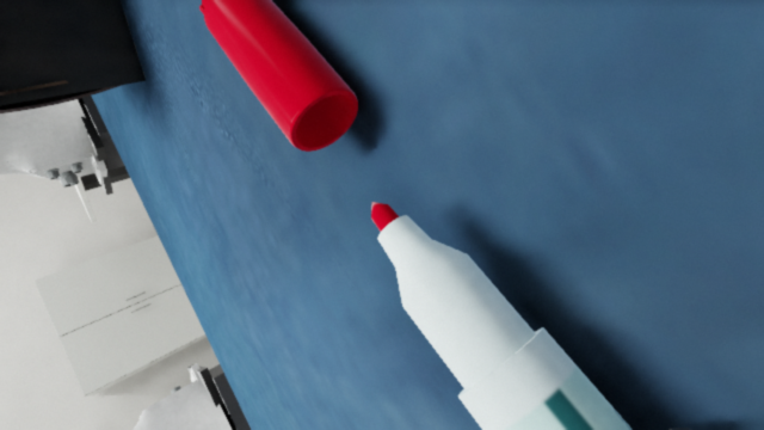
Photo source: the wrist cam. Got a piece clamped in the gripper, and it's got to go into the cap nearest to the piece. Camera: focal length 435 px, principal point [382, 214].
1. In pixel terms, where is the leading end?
[372, 202]
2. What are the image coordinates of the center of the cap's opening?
[325, 122]
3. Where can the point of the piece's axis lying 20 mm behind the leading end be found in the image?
[441, 288]
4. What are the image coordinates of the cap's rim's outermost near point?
[313, 105]
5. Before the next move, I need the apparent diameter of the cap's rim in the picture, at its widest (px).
68 px
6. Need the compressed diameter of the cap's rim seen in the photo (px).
39 px
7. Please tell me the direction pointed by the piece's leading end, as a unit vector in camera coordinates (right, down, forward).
[-0.59, -0.73, 0.35]
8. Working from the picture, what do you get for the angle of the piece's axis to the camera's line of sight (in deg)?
67 deg
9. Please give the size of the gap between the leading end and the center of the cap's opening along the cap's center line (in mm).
22 mm
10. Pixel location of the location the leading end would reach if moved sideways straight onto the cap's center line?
[388, 199]
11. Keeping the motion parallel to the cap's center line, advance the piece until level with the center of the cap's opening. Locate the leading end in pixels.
[308, 120]
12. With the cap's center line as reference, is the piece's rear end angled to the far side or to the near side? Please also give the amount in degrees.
0 deg
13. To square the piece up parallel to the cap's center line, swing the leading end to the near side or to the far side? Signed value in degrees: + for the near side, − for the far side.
0
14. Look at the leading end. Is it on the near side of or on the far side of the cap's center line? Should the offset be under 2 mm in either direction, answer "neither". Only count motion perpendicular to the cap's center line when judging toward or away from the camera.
near side
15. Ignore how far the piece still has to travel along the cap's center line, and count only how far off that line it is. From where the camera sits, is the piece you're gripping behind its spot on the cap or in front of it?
In front
